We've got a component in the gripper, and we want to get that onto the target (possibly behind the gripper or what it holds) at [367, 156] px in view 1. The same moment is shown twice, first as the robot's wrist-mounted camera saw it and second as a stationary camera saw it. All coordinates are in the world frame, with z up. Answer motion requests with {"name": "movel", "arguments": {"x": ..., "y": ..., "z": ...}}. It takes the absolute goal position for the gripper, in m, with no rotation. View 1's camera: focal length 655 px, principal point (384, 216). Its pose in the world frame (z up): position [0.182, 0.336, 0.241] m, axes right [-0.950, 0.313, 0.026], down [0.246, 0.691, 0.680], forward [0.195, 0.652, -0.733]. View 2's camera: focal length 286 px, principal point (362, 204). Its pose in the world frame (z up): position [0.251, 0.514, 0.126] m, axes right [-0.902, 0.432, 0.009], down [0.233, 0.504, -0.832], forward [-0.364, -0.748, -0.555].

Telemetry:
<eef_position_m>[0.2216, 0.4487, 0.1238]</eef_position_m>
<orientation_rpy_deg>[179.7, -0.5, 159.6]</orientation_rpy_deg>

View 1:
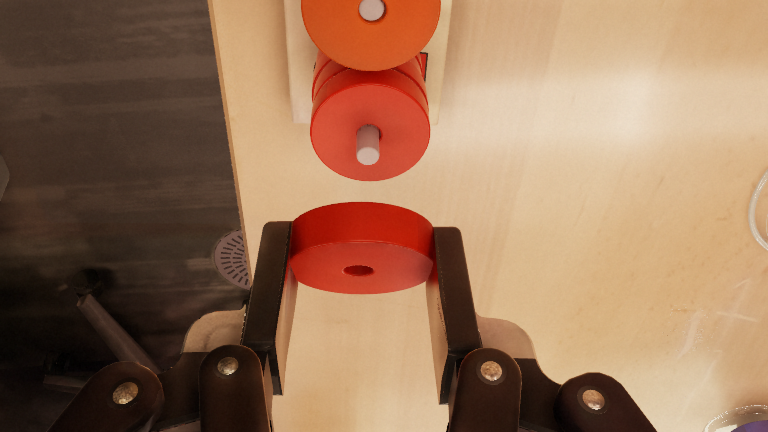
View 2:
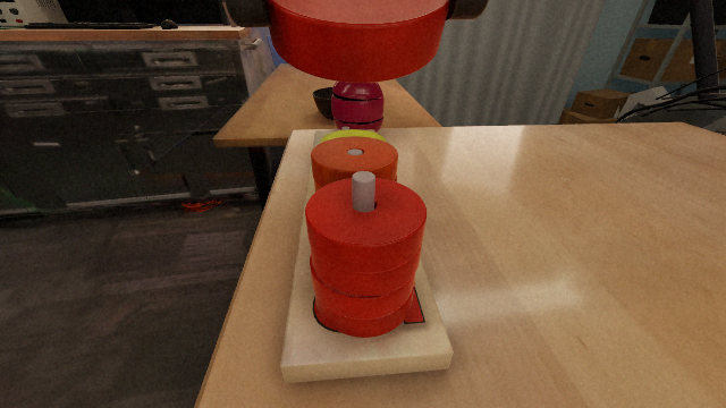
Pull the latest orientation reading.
[179.7, -0.5, 159.6]

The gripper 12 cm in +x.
{"name": "movel", "arguments": {"x": 0.3416, "y": 0.4487, "z": 0.1238}}
